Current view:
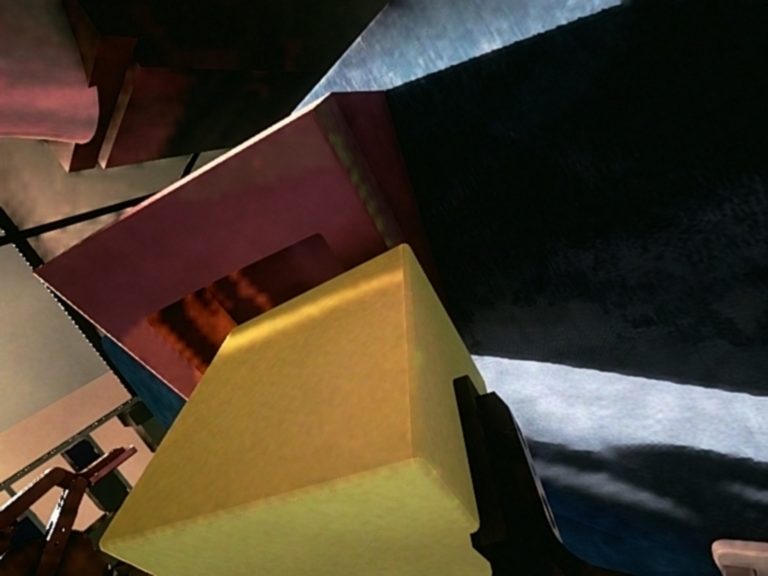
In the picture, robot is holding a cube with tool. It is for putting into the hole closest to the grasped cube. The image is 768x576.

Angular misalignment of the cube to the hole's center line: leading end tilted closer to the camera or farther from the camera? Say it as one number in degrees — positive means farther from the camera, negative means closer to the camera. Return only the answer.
-1
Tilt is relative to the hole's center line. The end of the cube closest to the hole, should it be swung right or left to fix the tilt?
It should be swung left.
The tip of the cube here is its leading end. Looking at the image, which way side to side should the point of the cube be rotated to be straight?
Left
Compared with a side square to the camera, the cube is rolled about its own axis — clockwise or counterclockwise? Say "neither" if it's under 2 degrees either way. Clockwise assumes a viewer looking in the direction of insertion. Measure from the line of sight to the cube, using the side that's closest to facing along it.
counterclockwise
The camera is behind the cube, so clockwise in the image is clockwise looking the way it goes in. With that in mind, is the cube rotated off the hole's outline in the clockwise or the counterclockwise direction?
It's rotated off in the counterclockwise direction.
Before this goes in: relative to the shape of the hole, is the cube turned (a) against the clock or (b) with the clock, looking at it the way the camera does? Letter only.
a
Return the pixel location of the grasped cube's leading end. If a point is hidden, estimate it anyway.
(363, 358)
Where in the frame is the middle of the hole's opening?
(287, 351)
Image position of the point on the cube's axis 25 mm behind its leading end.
(359, 412)
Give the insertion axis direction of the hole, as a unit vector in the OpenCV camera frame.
[-0.04, -0.54, 0.84]
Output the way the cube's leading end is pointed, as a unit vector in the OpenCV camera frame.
[0.01, -0.54, 0.84]
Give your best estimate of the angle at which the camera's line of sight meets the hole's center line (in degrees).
44
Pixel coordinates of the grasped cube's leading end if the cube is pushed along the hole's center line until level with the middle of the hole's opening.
(363, 353)
